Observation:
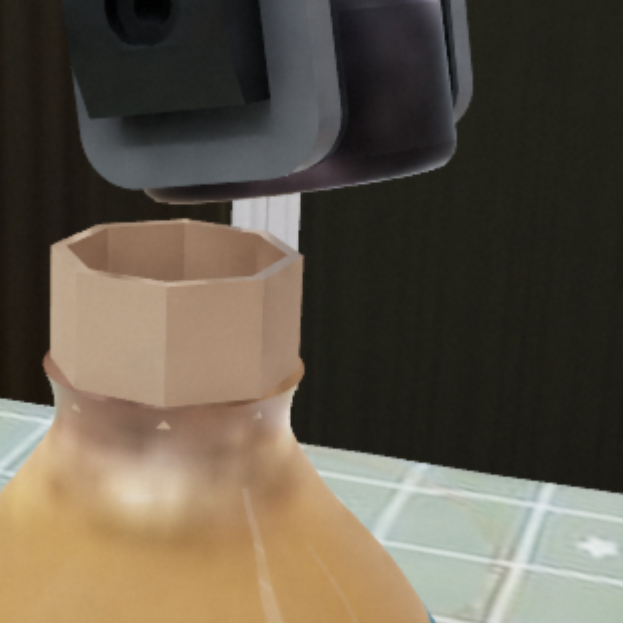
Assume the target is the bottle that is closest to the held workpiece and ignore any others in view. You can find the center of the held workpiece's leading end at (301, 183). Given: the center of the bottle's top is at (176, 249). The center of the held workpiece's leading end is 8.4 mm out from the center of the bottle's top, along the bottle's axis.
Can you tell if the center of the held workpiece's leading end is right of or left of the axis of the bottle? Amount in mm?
right, 11.7 mm
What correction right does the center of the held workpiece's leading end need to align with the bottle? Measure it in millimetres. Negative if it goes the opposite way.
-11.7
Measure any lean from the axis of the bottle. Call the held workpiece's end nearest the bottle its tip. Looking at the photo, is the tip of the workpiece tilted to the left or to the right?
To the right.
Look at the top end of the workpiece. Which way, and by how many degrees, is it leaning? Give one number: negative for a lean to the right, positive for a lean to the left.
+10°
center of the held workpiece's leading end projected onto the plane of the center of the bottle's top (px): (296, 269)
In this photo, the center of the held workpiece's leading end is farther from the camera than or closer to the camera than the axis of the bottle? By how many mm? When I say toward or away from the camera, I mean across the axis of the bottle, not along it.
closer, 5.0 mm
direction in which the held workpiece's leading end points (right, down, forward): [0.14, 0.99, 0.08]
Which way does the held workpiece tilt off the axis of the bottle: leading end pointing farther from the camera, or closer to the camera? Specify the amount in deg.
closer, 10°
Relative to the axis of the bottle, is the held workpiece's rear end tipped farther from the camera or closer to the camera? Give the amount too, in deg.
farther, 10°
